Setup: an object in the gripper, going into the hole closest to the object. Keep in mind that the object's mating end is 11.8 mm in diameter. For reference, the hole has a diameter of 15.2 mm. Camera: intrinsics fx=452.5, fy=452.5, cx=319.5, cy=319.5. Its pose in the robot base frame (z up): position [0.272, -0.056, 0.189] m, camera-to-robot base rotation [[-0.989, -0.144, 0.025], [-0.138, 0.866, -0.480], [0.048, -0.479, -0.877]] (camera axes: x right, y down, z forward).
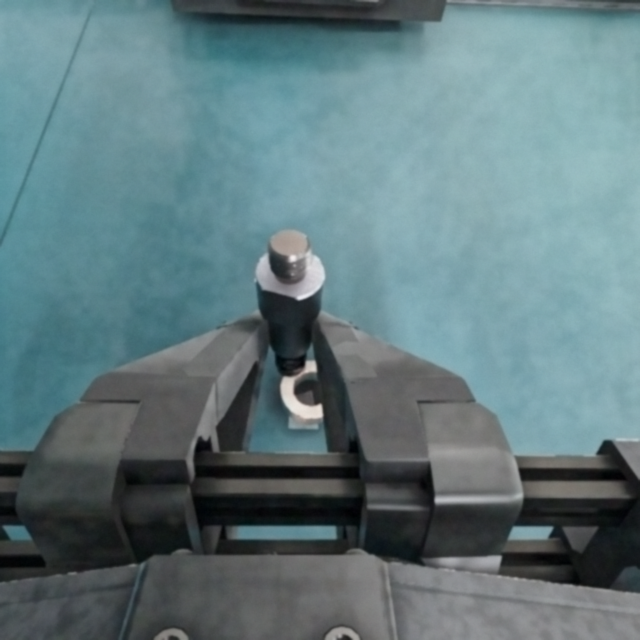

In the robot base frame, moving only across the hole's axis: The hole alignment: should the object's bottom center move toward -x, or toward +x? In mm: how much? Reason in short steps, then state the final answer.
Move to the right ≈ 8.2 mm, along [-0.99, -0.13, 0.00]
Move away from the viewer ≈ -2.8 mm, along [0.13, -0.99, 0.00]
x: 8.2 × -0.99 + -2.8 × 0.13 = -8.5 mm
=> -x, 8.5 mm
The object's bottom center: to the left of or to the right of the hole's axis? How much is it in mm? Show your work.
Bottom at [291, 366], hole at [311, 388]
Gap along the axis ≈ 16.6 mm
Pushed straight in, it lands at [291, 381]
Its miss has a component of 19.8 px to the left
Scale that way ≈ 2.4 px/mm
Offset = 19.8 / 2.4 = 8.2 mm
=> Left, 8.2 mm
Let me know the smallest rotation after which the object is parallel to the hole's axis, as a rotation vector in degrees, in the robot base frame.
[-6, -1, 0]
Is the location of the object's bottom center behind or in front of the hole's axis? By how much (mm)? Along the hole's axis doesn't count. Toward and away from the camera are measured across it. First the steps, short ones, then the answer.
Bottom at [291, 366], hole at [311, 388]
Gap along the axis ≈ 16.6 mm
Pushed straight in, it lands at [291, 381]
Its miss has a component of 6.5 px away from the viewer
Scale that way ≈ 2.27 px/mm
Offset = 6.5 / 2.27 = 2.9 mm
=> Behind, 2.9 mm
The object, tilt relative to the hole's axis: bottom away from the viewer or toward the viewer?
Toward
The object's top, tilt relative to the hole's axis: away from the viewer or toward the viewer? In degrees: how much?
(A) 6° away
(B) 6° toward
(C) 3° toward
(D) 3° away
A
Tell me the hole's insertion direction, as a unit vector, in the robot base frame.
[0.00, 0.00, -1.00]
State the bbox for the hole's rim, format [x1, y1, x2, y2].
[292, 371, 329, 406]
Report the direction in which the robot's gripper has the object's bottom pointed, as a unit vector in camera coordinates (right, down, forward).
[-0.05, 0.57, 0.82]
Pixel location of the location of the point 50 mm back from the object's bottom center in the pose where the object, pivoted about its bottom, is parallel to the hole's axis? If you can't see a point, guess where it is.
[289, 298]
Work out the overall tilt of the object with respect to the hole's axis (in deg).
6°
